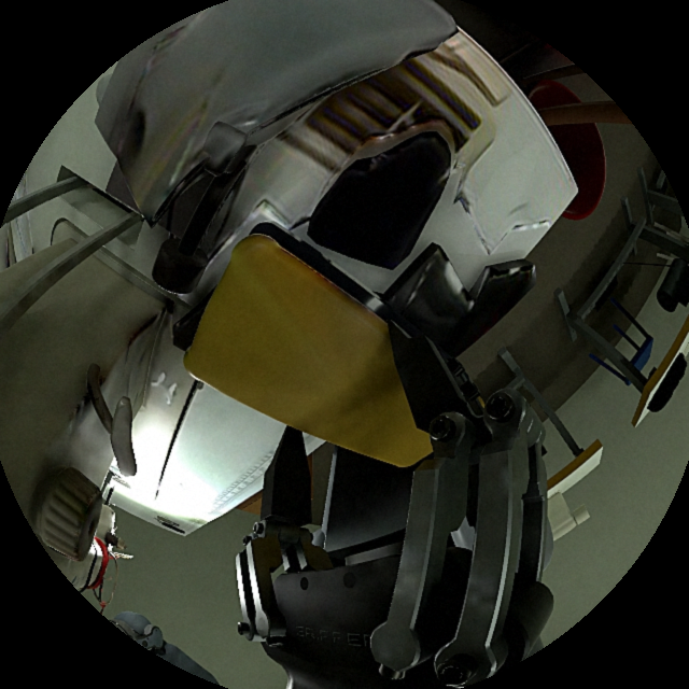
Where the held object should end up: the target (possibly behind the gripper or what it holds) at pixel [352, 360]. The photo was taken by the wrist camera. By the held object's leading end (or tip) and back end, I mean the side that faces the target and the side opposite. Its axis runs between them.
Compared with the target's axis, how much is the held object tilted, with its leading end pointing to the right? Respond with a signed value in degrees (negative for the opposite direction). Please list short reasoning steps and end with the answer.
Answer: Leading end at (355, 387)
10 mm back along its center line: (357, 401)
If it were straight, that would be at (357, 401)
The difference has a component of 0.2 px to the left
At about 2.01 px/mm, that's 0.2 / 2.01 = 0.1 mm
Its back end leans asin(0.1 / 10) = 1° that way, so its leading end points to the right
Final answer: 1

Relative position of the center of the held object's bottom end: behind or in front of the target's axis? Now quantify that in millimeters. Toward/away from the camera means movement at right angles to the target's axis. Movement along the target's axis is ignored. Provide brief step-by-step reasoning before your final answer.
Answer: Leading end at (355, 387), target at (352, 360)
Gap along the axis ≈ 14.5 mm
Pushed straight on, it lands at (352, 370)
Its miss has a component of 9.5 px away from the viewer
Scale that way ≈ 1.38 px/mm
Offset = 9.5 / 1.38 = 6.9 mm
Final answer: 6.9 mm behind

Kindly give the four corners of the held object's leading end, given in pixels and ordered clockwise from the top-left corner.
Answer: (251, 223), (485, 400), (403, 459), (184, 358)

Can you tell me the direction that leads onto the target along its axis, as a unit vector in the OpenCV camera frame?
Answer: [-0.08, -0.55, 0.83]

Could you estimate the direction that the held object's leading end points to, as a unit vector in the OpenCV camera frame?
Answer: [-0.07, -0.55, 0.83]

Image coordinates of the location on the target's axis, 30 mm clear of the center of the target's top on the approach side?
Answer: (359, 399)
